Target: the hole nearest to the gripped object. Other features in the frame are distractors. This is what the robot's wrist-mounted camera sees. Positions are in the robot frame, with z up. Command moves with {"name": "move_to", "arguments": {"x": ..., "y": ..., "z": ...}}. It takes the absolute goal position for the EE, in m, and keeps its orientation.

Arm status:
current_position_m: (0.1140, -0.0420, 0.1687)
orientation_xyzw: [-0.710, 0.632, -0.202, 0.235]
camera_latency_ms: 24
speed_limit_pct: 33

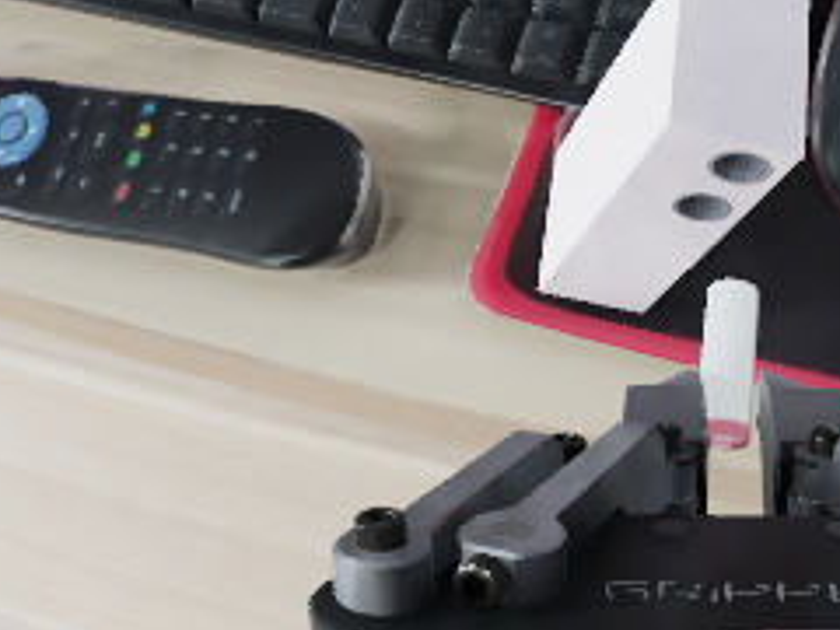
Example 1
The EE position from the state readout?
(0.1140, -0.0420, 0.1687)
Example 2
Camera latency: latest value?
24 ms
